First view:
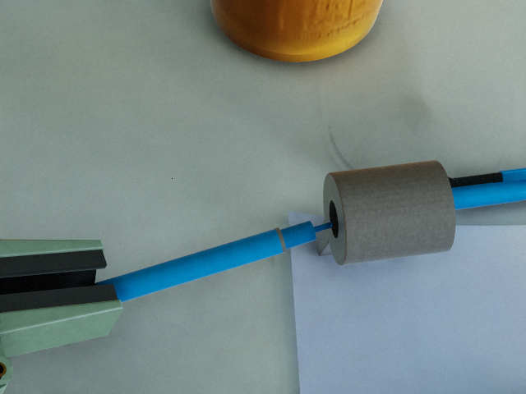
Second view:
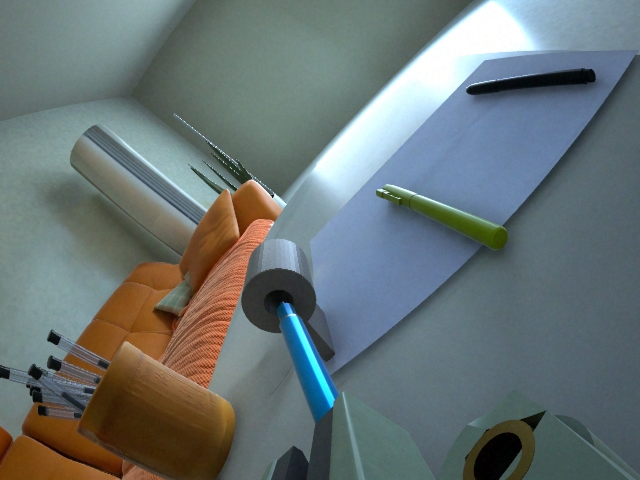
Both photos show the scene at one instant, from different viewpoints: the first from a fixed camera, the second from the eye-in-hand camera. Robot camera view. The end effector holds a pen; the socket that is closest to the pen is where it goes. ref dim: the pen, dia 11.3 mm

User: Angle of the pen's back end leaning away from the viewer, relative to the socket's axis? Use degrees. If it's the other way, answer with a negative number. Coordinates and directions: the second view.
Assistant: -4
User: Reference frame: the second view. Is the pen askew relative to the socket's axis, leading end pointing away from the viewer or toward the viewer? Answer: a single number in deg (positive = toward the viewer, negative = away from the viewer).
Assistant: -4
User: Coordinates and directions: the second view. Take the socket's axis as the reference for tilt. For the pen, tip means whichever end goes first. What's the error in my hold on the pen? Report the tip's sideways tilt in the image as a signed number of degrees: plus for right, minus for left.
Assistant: -9°
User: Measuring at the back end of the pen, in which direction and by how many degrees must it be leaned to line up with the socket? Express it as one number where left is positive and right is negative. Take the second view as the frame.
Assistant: +9°
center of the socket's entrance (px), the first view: (333, 219)
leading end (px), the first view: (332, 224)
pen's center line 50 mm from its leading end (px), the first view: (222, 257)
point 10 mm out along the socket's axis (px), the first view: (311, 222)
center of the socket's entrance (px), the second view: (278, 303)
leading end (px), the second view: (282, 302)
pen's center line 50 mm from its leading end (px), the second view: (304, 356)
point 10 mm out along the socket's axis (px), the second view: (279, 313)
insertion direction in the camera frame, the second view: [-0.13, -0.32, 0.94]
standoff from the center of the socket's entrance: 0.8 mm
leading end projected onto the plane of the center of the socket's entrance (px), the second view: (282, 302)
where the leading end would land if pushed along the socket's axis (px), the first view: (334, 224)
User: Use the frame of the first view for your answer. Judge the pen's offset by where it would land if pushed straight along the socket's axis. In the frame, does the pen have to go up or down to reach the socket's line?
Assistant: It has to go up in the frame.
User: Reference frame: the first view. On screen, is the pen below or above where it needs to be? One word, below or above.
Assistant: below
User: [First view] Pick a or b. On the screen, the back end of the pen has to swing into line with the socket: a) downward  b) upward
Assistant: b
